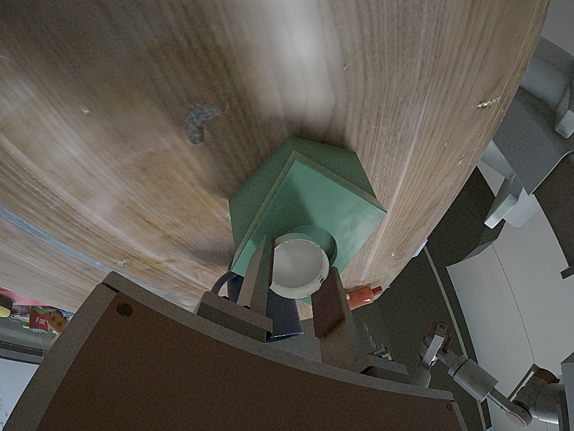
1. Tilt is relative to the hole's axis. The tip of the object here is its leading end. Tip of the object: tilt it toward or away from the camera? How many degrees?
Toward, 9.9°

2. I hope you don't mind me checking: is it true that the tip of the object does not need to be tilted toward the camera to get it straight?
No

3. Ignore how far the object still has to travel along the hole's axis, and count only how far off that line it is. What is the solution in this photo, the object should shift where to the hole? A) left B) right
B

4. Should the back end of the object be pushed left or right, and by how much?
Left, 7.2°

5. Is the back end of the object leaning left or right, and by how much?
Right, 7.2°
